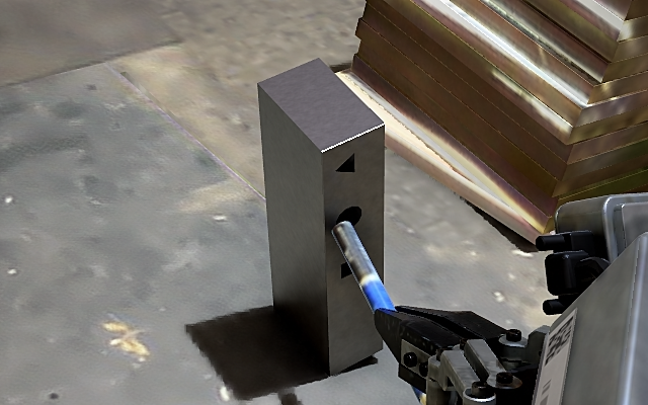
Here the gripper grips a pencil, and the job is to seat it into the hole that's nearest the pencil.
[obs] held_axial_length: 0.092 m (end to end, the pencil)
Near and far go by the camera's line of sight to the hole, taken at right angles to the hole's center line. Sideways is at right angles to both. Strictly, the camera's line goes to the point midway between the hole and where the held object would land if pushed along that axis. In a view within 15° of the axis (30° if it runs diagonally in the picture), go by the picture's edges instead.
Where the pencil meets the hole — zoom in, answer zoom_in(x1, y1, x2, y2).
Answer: zoom_in(290, 190, 400, 300)
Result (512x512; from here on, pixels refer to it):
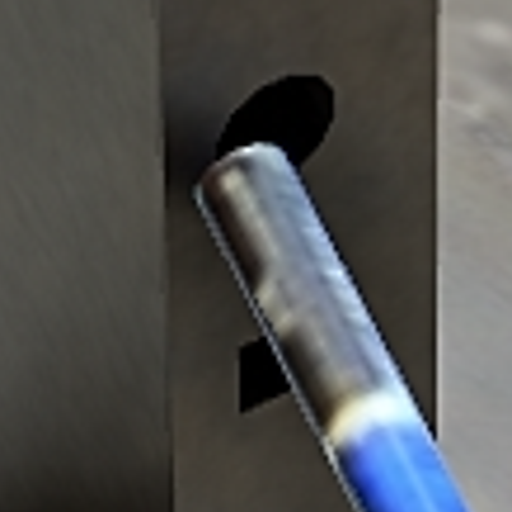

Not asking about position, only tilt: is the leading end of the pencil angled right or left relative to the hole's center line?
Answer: Right

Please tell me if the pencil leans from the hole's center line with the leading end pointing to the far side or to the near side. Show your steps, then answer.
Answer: If it were straight, the pencil would be seen about 54° from end-on
It's seen about 61° from end-on
Its rear end leans 61 - 54 = 7° to the far side, so its leading end points to the near side
Answer: Near side
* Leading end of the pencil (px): (240, 175)
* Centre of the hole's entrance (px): (275, 131)
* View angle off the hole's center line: 53 degrees
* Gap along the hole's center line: 1.7 mm
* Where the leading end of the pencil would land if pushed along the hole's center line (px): (229, 163)
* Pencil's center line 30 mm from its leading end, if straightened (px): (436, 395)
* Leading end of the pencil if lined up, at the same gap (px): (286, 143)
